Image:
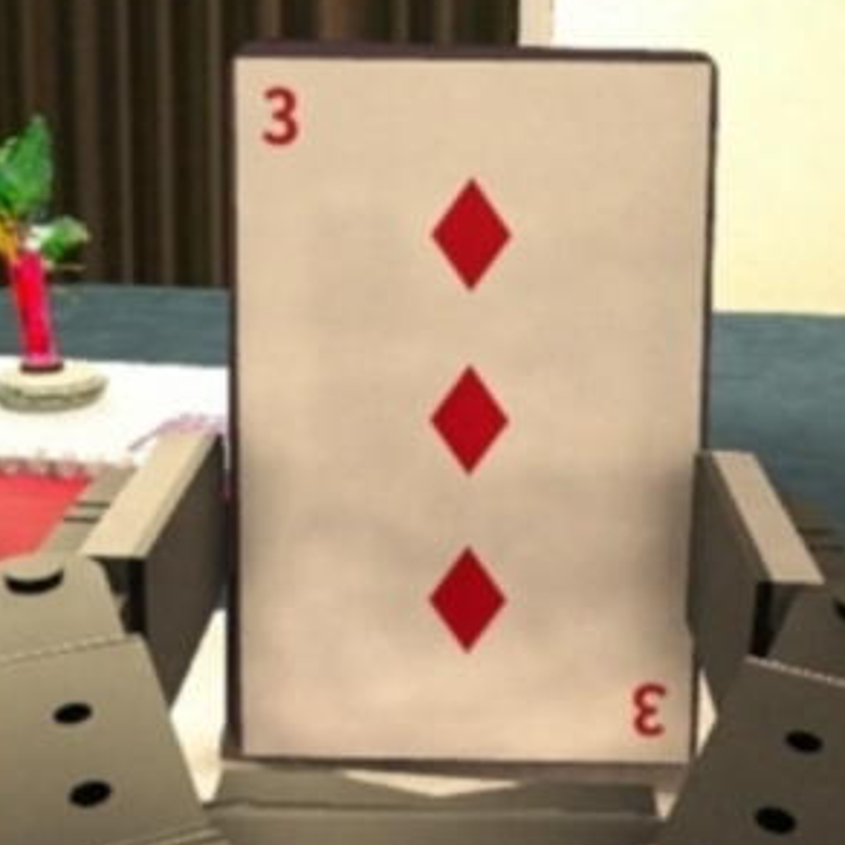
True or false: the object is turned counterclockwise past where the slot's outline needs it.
True
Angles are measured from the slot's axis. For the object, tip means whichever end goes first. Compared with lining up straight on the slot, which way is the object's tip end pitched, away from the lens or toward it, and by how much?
Toward the lens, 3.7°
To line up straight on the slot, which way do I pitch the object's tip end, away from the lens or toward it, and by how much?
Away from the lens, 3.7°
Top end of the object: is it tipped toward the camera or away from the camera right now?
away
